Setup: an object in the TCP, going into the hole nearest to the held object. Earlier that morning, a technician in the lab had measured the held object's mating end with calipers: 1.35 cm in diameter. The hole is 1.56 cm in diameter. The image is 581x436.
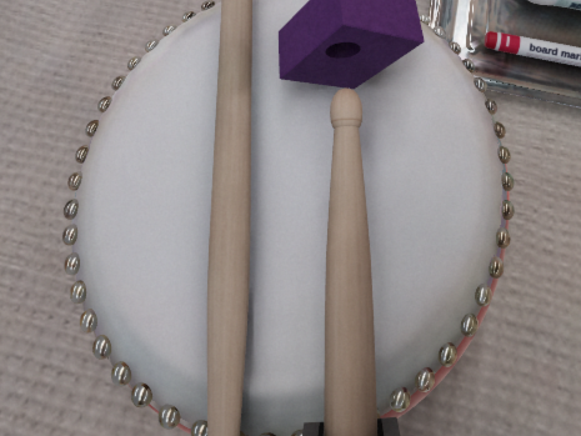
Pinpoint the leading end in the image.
(345, 88)
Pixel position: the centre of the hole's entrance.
(343, 50)
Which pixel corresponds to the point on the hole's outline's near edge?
(342, 42)
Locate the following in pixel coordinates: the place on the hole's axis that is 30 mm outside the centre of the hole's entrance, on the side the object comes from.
(350, 117)
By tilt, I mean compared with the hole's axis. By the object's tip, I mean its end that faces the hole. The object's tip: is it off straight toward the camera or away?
Toward, by 6°.
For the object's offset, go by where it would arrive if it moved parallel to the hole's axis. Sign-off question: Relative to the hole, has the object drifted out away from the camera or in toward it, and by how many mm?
Out away from the camera, 2.5 mm
